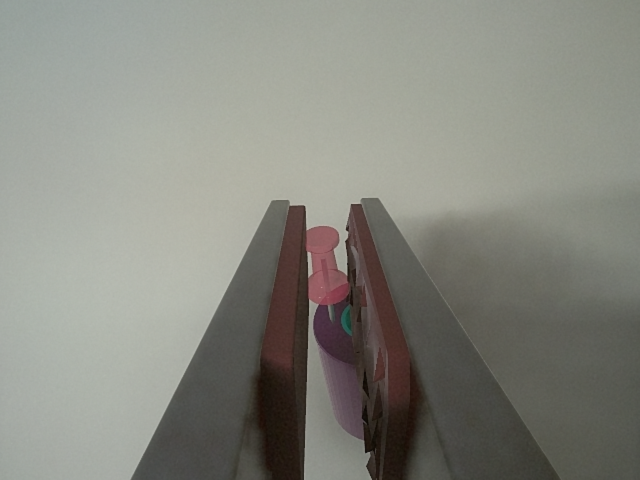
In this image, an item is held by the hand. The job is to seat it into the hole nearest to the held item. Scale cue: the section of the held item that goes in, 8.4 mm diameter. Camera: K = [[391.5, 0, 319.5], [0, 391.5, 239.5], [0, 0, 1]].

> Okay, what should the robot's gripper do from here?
Swing the item's back end 5° toward the camera, pivoting on its leading end. Shift the item 7.4 mm right and 2.9 mm away from the camera. Then push it straight in.

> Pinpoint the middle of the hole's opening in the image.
(366,318)

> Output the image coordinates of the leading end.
(333,325)

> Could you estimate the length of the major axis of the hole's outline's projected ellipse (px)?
43 px

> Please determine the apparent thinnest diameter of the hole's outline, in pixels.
34 px

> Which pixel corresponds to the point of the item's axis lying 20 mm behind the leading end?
(322,251)

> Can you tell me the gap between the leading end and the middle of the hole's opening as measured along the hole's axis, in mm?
2.5 mm

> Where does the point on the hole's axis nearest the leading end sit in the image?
(365,311)

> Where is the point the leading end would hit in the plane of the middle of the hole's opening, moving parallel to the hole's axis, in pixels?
(334,333)
